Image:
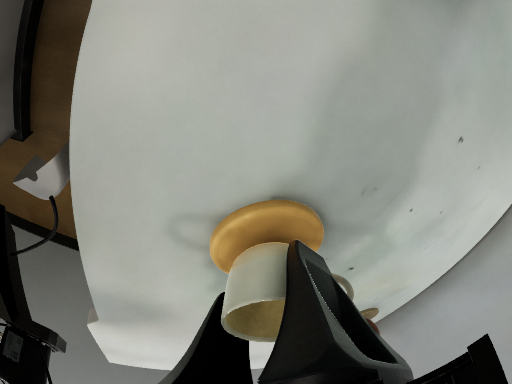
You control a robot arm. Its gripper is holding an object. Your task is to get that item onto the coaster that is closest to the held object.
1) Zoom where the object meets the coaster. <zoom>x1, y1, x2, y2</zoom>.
<zoom>160, 160, 370, 370</zoom>
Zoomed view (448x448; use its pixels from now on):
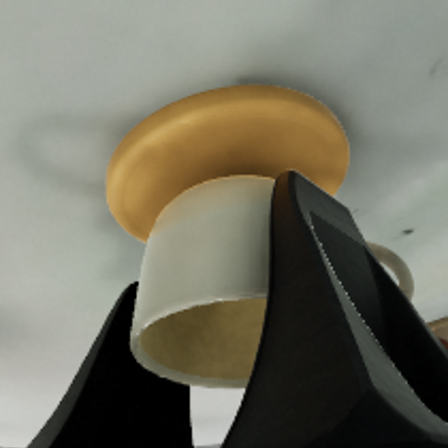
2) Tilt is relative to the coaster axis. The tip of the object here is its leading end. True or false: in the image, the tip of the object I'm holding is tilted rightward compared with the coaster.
True
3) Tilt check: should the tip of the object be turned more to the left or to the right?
left
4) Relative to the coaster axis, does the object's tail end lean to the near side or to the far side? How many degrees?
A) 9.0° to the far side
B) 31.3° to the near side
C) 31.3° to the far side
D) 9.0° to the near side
D
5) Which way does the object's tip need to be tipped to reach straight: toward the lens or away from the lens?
Toward the lens, by 9.0°.
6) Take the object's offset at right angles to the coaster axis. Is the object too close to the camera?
No.
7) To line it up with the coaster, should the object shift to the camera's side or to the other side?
the camera's side
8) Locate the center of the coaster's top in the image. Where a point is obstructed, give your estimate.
[232, 190]
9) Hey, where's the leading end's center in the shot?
[239, 225]
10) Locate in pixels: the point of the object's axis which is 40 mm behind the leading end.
[245, 352]
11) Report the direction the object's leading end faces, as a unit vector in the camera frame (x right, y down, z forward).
[0.00, -0.55, 0.84]
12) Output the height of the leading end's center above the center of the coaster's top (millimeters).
10.3 mm
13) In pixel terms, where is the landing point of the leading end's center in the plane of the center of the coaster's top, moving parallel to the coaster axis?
[232, 197]
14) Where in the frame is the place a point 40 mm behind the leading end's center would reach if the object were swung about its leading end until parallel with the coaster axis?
[271, 356]
